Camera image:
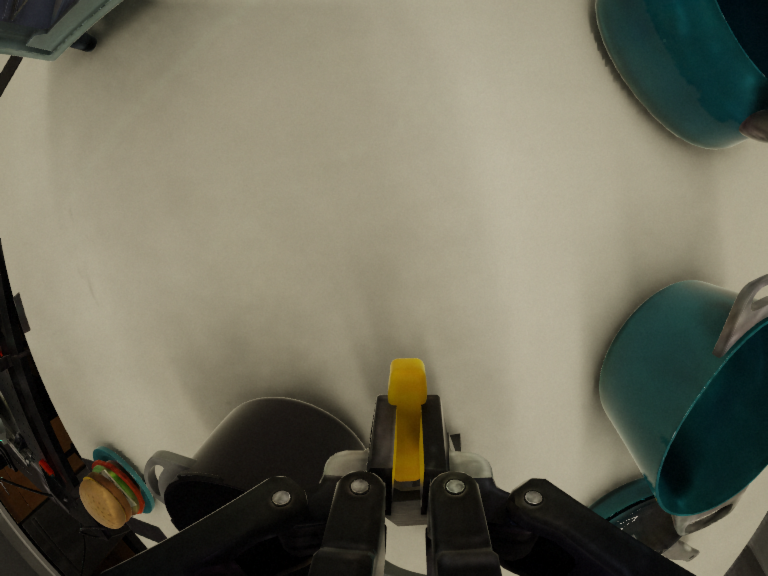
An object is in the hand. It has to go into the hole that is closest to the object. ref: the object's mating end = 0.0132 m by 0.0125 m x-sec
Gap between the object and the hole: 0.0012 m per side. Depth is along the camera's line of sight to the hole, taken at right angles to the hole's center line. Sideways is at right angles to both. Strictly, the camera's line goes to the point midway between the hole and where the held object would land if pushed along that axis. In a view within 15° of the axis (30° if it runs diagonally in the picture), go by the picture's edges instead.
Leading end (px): (406, 474)
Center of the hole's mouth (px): (413, 470)
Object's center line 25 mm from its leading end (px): (406, 430)
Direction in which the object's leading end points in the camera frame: [0.03, 0.95, 0.32]
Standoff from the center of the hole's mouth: 1.6 mm
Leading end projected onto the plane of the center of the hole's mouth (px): (407, 475)
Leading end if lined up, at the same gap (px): (412, 469)

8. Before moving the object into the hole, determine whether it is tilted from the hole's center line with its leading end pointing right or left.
Left

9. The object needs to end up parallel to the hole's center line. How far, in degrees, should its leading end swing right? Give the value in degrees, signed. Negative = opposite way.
22

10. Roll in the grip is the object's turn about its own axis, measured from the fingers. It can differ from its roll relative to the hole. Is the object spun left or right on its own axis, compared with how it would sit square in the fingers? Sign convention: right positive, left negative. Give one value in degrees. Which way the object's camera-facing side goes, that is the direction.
2

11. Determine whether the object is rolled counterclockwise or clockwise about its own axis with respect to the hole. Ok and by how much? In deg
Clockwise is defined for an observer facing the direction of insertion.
4° counterclockwise

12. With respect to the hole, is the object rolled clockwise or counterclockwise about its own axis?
Counterclockwise

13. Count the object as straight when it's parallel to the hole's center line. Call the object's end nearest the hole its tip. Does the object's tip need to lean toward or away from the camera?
It needs to lean away from the camera.

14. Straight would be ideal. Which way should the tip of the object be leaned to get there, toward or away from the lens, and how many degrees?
Away from the lens, 10°
